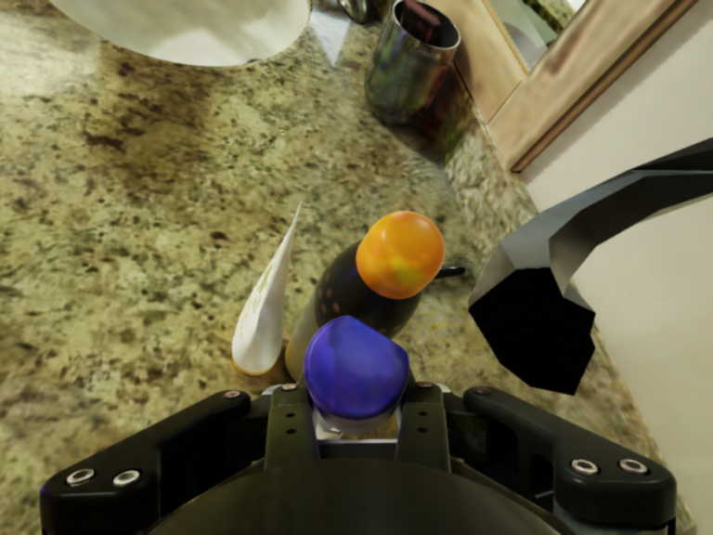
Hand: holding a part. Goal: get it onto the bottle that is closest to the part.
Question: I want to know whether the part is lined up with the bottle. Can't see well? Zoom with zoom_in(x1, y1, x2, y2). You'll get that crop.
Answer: zoom_in(280, 300, 490, 510)
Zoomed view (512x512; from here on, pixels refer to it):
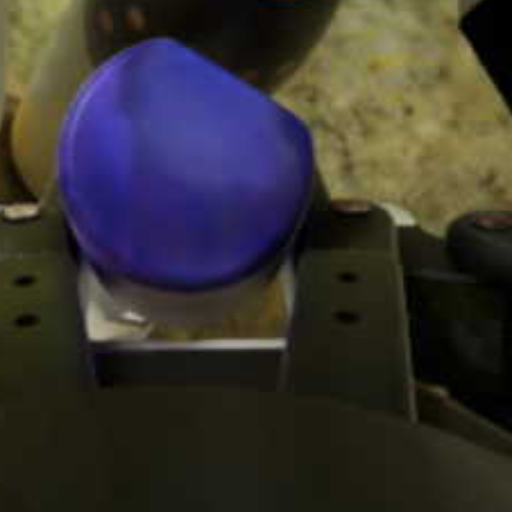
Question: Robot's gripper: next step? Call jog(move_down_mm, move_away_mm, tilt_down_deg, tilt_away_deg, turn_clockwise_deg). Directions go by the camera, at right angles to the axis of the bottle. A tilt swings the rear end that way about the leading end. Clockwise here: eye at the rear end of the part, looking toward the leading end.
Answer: jog(3.2, -1.5, 9, 16, 0)
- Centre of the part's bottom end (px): [186, 212]
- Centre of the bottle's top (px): [131, 262]
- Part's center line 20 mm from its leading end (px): [186, 184]
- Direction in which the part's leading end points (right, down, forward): [0.00, 0.48, 0.88]
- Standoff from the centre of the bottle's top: 34.3 mm
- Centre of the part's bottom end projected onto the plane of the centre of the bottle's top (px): [131, 243]
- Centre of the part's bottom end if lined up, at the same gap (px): [187, 234]
